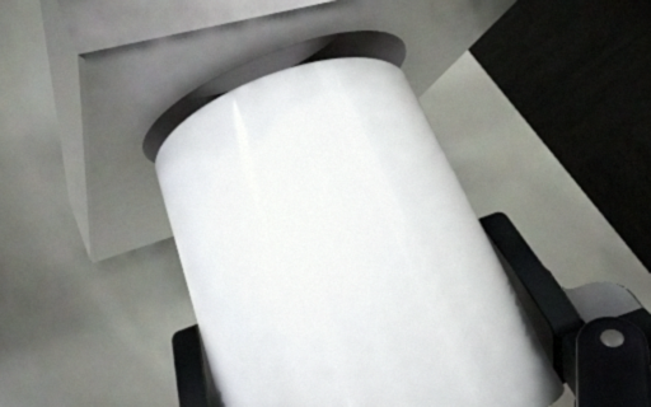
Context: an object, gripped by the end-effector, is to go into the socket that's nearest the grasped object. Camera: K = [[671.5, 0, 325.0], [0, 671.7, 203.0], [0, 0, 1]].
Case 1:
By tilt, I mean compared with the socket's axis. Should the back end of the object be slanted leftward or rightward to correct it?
It should be slanted rightward.
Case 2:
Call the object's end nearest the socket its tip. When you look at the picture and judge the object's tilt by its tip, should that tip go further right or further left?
The tip should go further left.
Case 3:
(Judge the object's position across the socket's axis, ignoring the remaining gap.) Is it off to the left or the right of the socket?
left
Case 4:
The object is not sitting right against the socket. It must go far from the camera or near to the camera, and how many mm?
Far from the camera, by 3 mm.
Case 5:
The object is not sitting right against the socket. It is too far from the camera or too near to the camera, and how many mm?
Too near to the camera, by 3 mm.
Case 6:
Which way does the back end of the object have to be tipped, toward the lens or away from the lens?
Away from the lens
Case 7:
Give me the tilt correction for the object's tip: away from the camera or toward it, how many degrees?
Toward the camera, 5°
